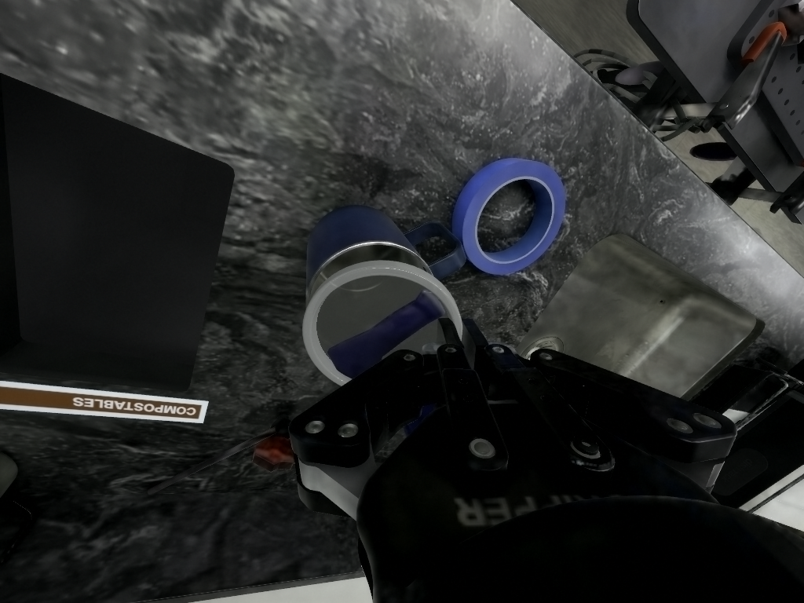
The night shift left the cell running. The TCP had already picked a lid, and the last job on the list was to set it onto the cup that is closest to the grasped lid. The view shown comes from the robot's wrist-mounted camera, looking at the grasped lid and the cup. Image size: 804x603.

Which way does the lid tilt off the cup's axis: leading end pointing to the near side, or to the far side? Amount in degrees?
5° to the far side

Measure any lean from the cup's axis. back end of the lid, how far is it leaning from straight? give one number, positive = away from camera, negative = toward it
-5°

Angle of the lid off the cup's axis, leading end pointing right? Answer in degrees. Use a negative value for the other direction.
13

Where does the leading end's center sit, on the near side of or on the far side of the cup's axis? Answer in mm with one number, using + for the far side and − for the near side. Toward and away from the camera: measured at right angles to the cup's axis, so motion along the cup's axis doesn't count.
1.2

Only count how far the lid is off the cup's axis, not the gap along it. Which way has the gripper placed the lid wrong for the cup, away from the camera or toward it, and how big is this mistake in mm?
Away from the camera, 1.2 mm.

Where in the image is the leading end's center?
[383, 331]

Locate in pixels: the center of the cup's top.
[374, 305]

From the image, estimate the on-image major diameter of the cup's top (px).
133

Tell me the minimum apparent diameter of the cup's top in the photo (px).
112

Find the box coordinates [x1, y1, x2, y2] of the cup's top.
[305, 241, 437, 356]

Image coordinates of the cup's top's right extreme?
[436, 284]

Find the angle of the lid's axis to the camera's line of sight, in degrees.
36

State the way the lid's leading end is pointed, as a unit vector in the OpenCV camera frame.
[-0.01, -0.50, 0.87]

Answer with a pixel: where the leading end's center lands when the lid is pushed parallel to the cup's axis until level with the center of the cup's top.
[375, 306]
